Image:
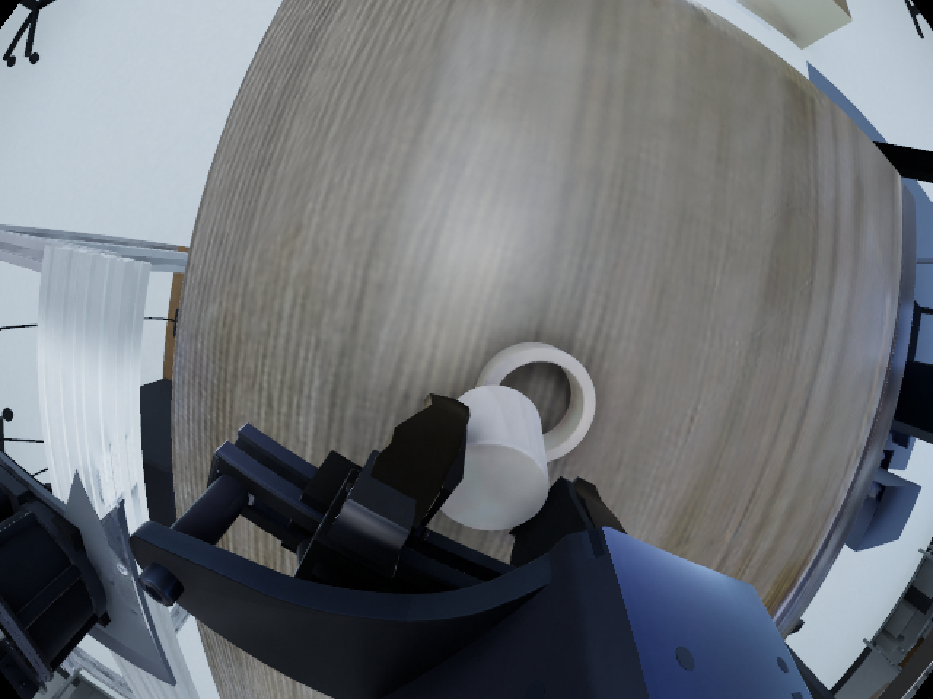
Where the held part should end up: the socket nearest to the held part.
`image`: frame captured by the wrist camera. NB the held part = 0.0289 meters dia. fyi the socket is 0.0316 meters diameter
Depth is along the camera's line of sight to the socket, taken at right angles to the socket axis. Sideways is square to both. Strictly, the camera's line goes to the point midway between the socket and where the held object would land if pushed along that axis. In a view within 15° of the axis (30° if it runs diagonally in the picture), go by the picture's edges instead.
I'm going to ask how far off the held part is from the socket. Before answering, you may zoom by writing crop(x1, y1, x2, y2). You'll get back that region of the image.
crop(280, 280, 590, 590)
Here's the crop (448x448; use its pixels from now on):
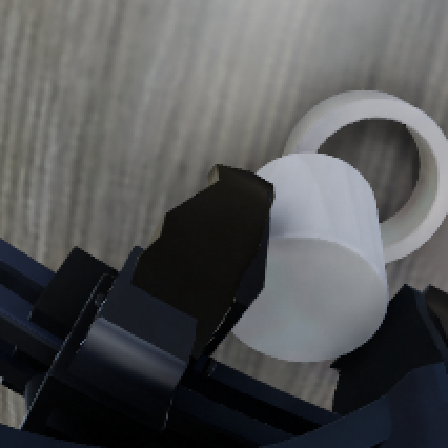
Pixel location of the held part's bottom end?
(308, 213)
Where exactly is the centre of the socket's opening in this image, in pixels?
(374, 186)
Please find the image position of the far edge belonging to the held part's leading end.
(340, 261)
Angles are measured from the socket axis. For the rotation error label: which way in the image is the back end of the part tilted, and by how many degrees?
Left, 13.3°
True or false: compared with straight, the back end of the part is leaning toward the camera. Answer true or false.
false
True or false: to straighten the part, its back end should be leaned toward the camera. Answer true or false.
true
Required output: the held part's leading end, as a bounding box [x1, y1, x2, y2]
[240, 152, 376, 267]
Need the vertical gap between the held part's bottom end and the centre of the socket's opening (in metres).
0.009
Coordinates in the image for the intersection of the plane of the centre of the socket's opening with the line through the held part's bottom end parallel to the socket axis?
(303, 200)
